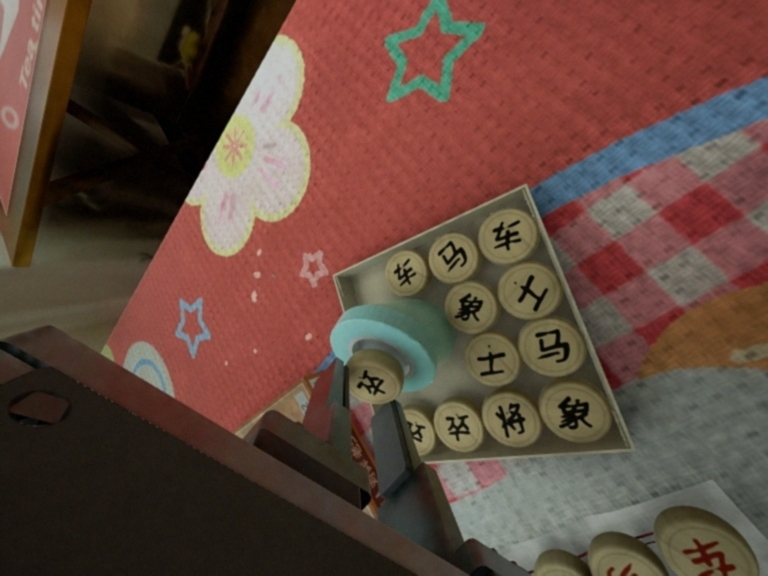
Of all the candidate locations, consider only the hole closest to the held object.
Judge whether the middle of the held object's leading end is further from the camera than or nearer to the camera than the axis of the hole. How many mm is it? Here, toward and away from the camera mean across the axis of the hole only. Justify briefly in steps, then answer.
Leading end at (376, 367), hole at (379, 359)
Gap along the axis ≈ 5.2 mm
Pushed straight in, it lands at (380, 359)
Its miss has a component of 0.4 px nearer to the camera
Scale that way ≈ 1.06 px/mm
Offset = 0.4 / 1.06 = 0.4 mm
Final answer: Nearer, 0.4 mm
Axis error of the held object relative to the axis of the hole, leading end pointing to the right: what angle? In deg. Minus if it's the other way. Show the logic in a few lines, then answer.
Leading end at (376, 367)
10 mm back along its center line: (372, 383)
If it were straight, that would be at (368, 385)
The difference has a component of 2.4 px to the right
At about 2.17 px/mm, that's 2.4 / 2.17 = 1.1 mm
Its back end leans asin(1.1 / 10) = 6° that way, so its leading end points to the left
Final answer: -6
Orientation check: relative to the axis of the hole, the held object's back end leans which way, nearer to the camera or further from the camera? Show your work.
Leading end at (376, 367)
10 mm back along its center line: (372, 383)
If it were straight, that would be at (368, 385)
The difference has a component of 2.5 px nearer to the camera
At about 1.01 px/mm, that's 2.5 / 1.01 = 2.5 mm
Its back end leans asin(2.5 / 10) = 14° that way, so its leading end points further from the camera
Final answer: Nearer
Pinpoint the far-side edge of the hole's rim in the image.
(373, 373)
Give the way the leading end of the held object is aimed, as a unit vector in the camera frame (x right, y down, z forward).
[0.17, -0.50, 0.85]
